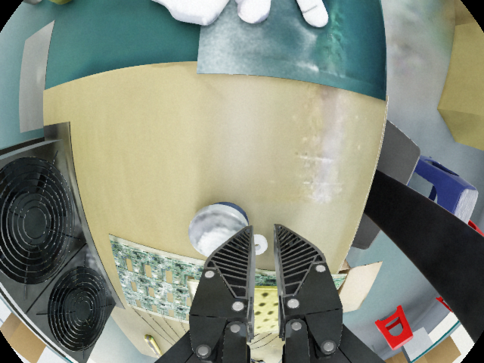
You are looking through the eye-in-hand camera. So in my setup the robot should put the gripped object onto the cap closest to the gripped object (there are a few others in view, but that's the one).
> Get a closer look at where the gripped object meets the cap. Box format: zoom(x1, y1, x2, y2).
zoom(150, 140, 360, 350)
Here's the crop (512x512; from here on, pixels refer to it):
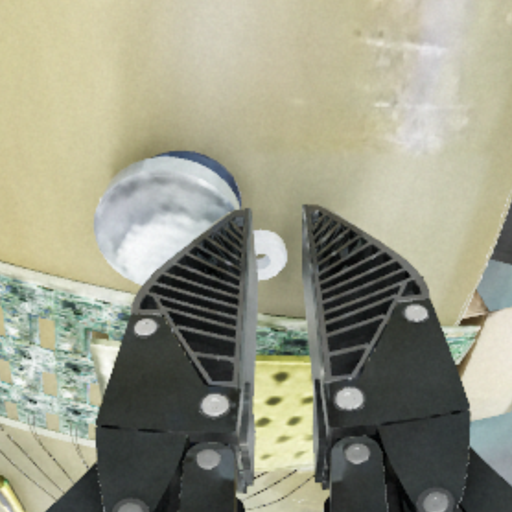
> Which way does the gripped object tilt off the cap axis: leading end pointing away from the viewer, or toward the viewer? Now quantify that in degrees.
0.8 degrees away
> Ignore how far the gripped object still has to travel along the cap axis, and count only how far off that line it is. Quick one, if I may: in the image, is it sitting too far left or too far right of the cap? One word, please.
right
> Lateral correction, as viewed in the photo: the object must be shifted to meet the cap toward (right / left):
Left
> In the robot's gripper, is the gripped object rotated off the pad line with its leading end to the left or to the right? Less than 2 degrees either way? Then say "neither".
left
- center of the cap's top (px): [166, 238]
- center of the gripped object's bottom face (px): [258, 251]
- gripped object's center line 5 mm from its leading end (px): [260, 261]
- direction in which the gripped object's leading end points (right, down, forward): [-0.06, -0.33, 0.94]
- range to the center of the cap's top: 14.8 cm
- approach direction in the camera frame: [0.00, -0.34, 0.94]
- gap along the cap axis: 4.7 mm
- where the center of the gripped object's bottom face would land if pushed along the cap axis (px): [257, 242]
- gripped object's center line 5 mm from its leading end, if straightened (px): [259, 262]
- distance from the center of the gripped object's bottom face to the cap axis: 27.7 mm
